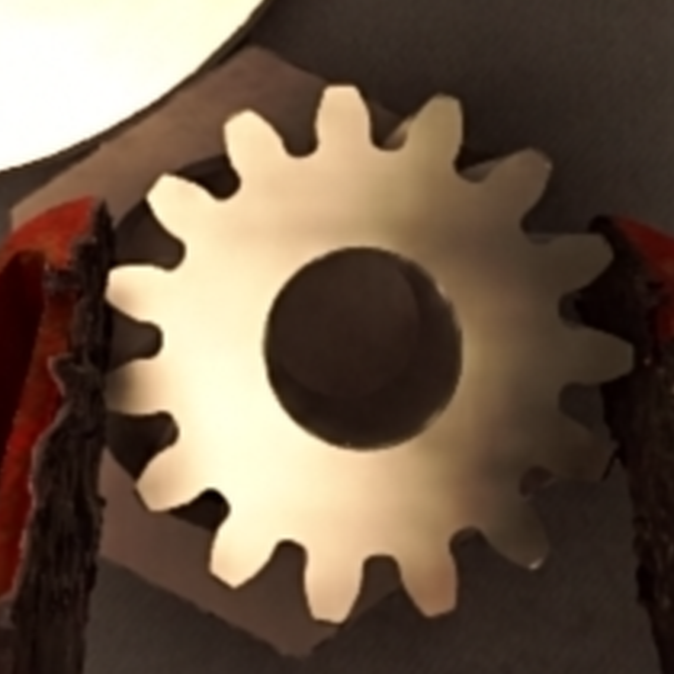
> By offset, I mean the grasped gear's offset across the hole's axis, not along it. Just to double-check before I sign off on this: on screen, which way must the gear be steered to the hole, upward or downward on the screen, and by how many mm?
Downward, 2.6 mm
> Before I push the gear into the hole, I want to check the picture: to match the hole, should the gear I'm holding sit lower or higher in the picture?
lower
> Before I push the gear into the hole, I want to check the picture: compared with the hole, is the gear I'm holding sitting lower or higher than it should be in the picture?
higher
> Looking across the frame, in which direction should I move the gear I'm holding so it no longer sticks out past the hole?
To the left.
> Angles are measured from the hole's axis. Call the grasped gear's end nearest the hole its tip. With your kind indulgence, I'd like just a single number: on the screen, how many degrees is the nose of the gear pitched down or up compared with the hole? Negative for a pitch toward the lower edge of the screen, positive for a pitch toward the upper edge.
+3°
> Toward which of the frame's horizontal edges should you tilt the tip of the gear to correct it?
Toward the bottom edge
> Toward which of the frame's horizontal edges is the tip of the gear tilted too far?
Toward the top edge
